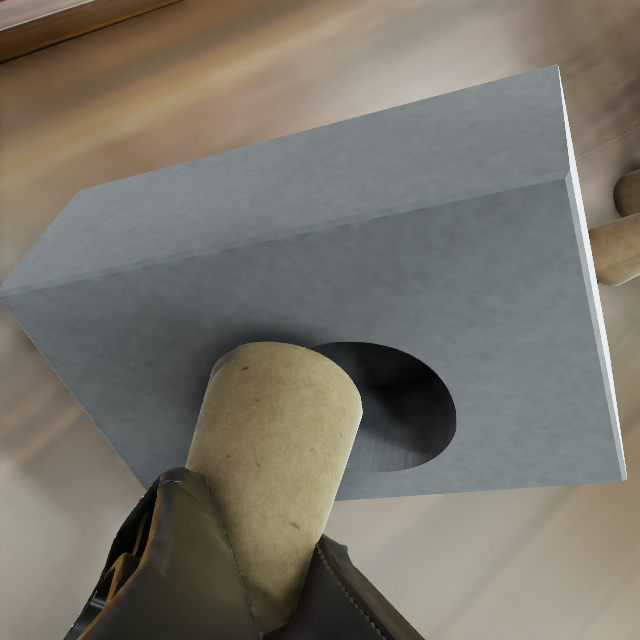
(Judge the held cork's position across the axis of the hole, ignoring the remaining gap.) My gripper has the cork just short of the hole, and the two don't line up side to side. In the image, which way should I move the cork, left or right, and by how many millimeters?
Right, 10.8 mm
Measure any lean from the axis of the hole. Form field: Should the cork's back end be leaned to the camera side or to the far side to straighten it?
The back end should be leaned 4.1° to the camera side.
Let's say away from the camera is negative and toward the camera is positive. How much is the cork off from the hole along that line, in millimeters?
+1.4 mm
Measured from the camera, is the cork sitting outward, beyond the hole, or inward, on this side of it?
Inward
